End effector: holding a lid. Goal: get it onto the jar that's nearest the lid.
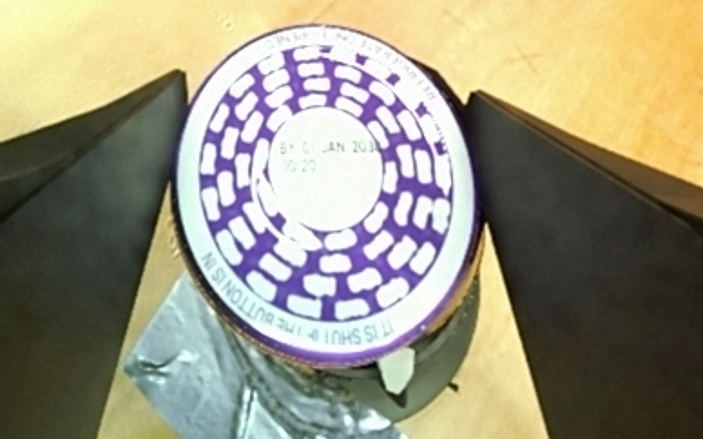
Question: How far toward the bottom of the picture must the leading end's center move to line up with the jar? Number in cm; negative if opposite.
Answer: -0.52

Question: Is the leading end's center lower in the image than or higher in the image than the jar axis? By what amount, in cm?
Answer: Lower, 0.52 cm

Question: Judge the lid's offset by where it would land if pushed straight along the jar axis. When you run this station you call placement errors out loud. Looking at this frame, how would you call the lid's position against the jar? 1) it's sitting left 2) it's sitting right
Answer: 1

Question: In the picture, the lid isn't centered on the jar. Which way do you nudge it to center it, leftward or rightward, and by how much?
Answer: Rightward, 10.1 mm

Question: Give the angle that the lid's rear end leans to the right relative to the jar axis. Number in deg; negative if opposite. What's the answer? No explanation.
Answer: 6.1

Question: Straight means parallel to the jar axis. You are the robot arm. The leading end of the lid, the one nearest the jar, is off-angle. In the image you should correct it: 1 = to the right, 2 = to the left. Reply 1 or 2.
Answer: 1
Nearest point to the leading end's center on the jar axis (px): (364, 148)

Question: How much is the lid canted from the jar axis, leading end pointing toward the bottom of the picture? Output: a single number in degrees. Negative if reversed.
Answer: -2.1

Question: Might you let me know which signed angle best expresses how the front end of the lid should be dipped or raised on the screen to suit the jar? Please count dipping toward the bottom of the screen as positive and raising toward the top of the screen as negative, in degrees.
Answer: +2.1°
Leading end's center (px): (321, 173)
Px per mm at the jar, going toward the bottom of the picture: 4.4
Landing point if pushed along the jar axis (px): (321, 181)
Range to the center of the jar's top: 14.9 cm
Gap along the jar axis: 0.74 cm
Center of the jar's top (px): (362, 157)
